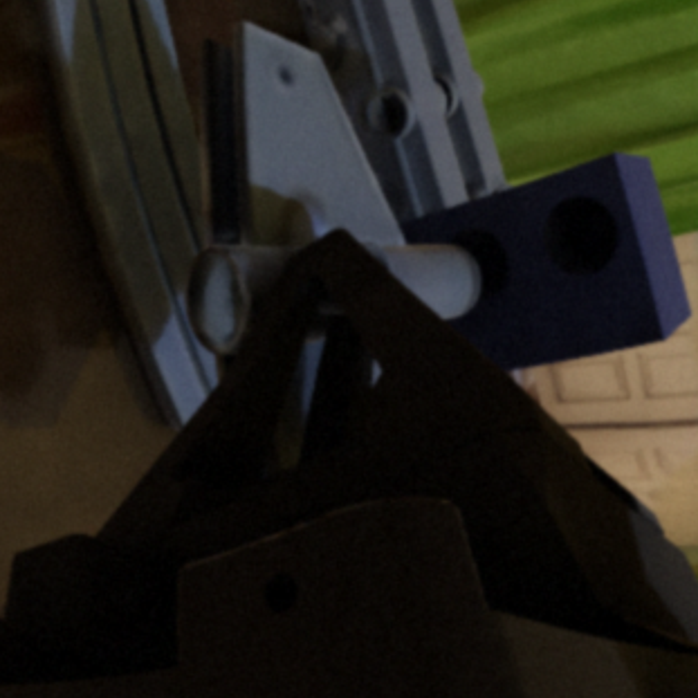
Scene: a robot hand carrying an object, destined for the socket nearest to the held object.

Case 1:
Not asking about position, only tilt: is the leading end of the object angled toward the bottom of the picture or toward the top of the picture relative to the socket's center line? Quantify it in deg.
Down, 3°
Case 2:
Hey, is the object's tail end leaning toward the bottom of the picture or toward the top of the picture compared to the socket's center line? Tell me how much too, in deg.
Up, 3°
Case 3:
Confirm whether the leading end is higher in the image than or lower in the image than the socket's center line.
Lower
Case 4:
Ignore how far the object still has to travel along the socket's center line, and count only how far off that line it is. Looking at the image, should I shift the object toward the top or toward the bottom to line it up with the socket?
Shift it toward the top of the image.
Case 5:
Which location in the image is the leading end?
(449,280)
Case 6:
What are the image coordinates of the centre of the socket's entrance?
(475,264)
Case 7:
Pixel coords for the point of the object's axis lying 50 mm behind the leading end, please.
(340,292)
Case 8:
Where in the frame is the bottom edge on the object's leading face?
(456,317)
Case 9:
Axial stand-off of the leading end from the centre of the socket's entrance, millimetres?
16.1 mm
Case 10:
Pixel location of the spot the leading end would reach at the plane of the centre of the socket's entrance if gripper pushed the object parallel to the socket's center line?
(475,275)
